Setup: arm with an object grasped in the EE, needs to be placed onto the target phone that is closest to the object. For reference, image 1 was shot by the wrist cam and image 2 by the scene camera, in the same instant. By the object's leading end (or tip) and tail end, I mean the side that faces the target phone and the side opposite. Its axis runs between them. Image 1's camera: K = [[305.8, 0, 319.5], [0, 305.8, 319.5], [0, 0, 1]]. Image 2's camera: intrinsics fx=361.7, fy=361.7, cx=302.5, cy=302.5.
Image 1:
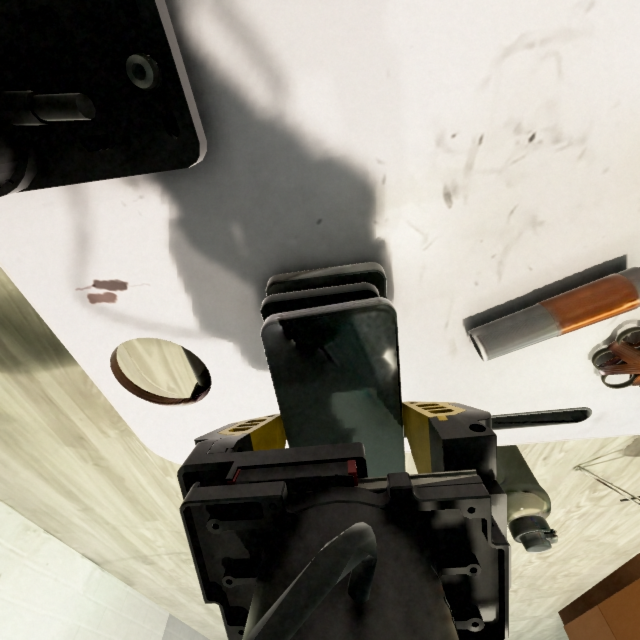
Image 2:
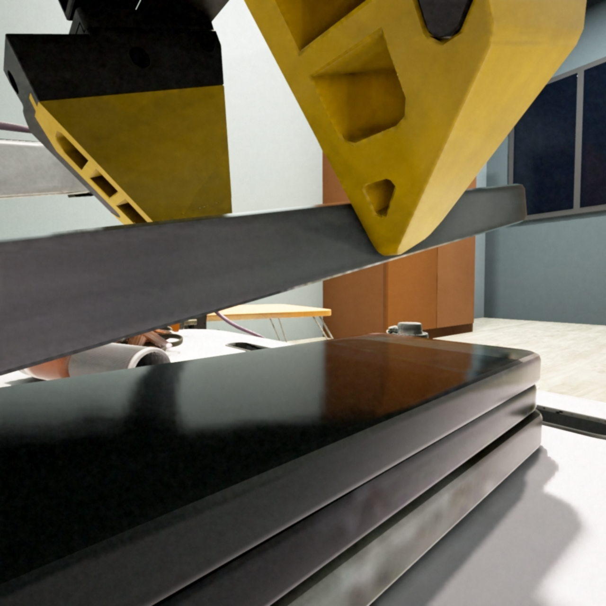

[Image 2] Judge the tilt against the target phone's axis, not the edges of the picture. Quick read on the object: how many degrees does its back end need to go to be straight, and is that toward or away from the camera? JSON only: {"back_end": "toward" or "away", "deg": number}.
{"back_end": "away", "deg": 7}
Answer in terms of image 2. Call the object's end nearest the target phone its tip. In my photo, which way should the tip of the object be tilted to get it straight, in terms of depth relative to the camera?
Toward the camera
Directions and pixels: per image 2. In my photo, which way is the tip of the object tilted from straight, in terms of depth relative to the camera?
Away from the camera
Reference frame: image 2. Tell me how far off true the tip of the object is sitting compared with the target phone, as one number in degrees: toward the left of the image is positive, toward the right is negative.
-10°
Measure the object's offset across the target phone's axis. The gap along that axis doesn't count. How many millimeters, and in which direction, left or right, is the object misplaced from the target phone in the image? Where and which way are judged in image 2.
6.2 mm, left
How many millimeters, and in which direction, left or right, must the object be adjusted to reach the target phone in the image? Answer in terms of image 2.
6.2 mm, right
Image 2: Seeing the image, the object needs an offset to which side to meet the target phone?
The right
